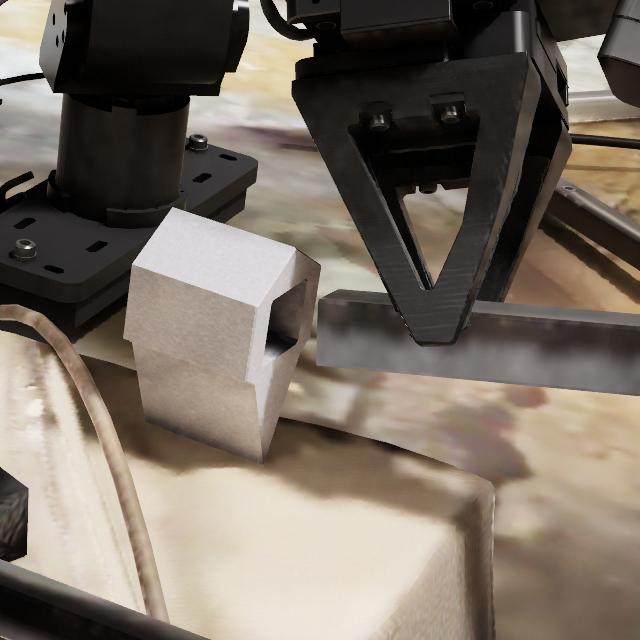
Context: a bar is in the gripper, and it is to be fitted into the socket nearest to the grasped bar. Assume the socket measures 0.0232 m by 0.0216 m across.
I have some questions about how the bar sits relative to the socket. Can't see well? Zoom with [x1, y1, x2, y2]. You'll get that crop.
[180, 160, 530, 510]
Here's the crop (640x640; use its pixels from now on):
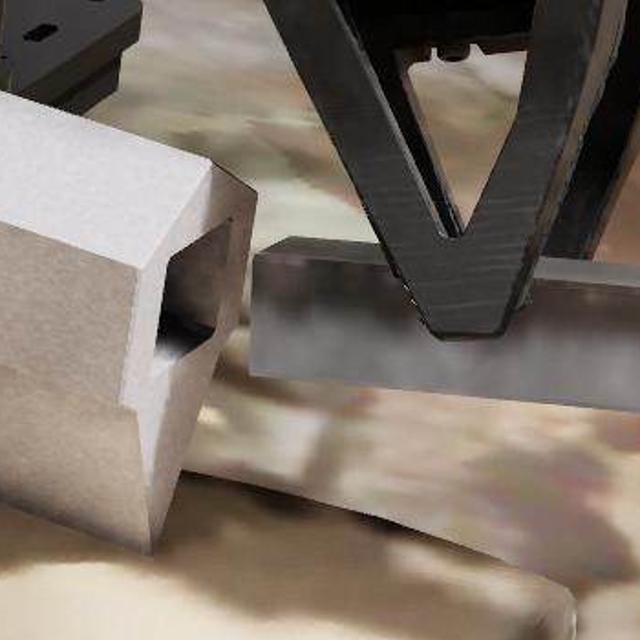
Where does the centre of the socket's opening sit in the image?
(192, 297)
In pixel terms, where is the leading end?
(270, 304)
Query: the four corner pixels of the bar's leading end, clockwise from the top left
(252, 254), (292, 234), (288, 352), (248, 376)
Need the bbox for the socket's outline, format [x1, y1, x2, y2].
[149, 214, 234, 381]
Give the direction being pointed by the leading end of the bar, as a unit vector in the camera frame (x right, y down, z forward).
[-0.95, -0.08, 0.30]
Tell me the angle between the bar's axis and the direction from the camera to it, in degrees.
73.0 degrees
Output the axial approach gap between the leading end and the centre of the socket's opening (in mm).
11.5 mm
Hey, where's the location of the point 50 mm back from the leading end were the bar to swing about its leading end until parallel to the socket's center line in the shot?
(556, 402)
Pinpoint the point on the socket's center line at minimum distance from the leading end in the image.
(255, 319)
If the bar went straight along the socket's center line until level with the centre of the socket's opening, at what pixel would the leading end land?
(207, 283)
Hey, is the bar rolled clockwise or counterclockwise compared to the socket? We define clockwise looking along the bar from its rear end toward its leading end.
clockwise
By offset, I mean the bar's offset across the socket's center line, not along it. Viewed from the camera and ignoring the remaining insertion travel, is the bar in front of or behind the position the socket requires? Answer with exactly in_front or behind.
behind
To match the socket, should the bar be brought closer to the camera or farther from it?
Closer
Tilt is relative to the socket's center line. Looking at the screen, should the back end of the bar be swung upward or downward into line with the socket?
downward
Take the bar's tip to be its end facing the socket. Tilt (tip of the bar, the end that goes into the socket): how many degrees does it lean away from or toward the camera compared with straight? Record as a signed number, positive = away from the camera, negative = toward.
-2.9°
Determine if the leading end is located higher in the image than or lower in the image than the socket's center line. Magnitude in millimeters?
higher, 3.0 mm
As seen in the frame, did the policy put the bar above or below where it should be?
Above
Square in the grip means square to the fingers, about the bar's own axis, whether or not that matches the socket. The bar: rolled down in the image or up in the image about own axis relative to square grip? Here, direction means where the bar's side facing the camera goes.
down
